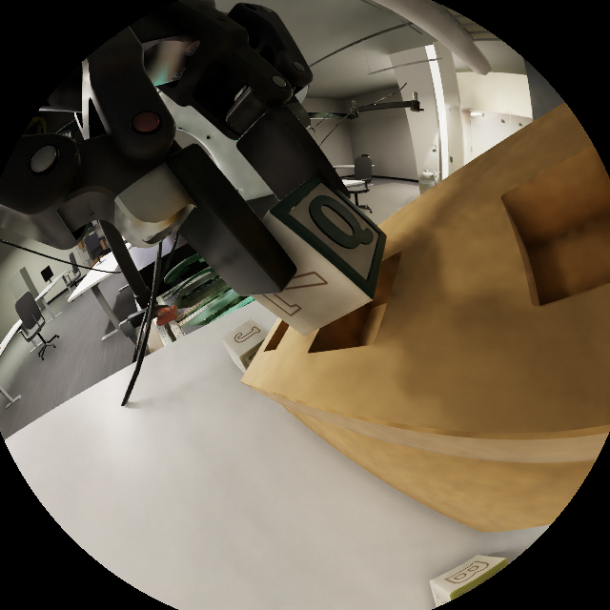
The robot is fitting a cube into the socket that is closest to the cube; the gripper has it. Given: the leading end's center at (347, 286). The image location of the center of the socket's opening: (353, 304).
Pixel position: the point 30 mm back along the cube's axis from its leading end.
(271, 222)
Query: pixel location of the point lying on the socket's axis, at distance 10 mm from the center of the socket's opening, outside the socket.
(329, 285)
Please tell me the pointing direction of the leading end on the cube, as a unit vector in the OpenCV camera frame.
[0.77, 0.60, 0.23]
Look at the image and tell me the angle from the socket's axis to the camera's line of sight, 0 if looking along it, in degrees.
66 degrees
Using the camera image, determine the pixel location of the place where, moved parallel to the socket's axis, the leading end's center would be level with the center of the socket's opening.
(360, 296)
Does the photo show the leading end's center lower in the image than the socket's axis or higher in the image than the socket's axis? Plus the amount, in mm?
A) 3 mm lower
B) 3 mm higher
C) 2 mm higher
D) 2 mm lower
B
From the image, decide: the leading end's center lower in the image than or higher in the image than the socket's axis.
Higher
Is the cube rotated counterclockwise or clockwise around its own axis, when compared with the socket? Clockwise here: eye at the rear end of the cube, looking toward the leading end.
Counterclockwise
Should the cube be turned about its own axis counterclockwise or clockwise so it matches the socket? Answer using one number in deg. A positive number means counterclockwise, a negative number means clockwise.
-11
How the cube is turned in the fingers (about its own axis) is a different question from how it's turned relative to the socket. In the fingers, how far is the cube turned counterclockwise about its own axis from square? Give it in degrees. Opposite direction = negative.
11
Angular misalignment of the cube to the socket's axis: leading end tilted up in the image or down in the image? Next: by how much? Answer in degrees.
Down, 1 degree
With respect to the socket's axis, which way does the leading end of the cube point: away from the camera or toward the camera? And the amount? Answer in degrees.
Toward, 1 degree
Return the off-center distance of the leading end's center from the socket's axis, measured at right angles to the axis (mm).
3 mm
